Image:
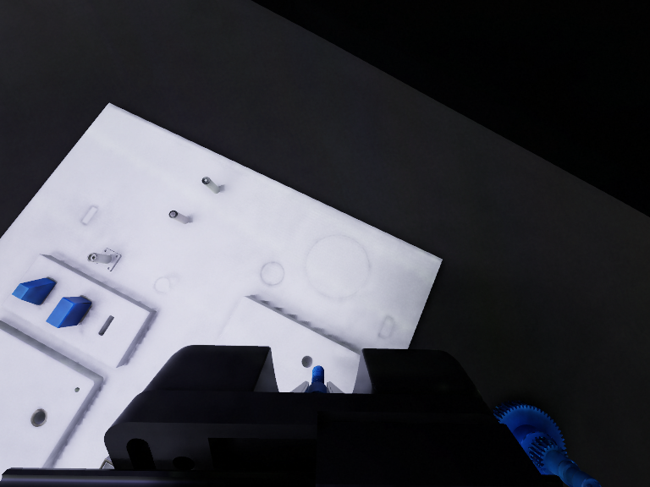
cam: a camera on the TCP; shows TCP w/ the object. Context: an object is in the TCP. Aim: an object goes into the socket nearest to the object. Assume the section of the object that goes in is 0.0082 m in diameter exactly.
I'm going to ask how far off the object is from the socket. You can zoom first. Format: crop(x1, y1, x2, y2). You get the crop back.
crop(260, 310, 360, 410)
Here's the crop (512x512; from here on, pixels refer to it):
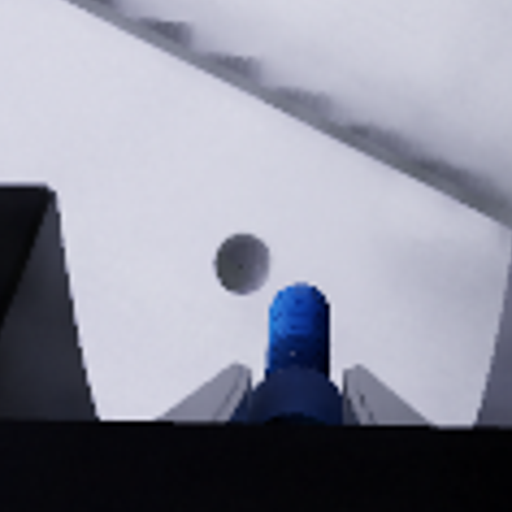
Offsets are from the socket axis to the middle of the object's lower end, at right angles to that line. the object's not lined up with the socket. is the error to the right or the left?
to the right
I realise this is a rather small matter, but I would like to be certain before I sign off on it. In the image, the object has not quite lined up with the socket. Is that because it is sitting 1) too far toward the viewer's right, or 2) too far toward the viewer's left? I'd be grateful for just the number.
1
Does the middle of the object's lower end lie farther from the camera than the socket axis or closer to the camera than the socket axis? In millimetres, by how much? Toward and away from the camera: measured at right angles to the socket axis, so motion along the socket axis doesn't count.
Closer, 4.4 mm
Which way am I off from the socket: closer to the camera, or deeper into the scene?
Closer to the camera.
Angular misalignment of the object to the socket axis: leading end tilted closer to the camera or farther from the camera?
Closer
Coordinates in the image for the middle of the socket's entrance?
[243, 263]
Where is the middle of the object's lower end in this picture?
[299, 309]
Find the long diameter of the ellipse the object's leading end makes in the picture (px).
61 px
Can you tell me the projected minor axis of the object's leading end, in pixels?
58 px
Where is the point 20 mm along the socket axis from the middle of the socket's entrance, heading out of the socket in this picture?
[236, 306]
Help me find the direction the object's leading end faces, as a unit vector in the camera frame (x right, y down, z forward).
[0.00, -0.07, 1.00]
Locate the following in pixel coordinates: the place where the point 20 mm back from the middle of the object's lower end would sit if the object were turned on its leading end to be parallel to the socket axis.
[299, 367]
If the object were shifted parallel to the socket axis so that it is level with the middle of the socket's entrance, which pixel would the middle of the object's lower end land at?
[300, 239]
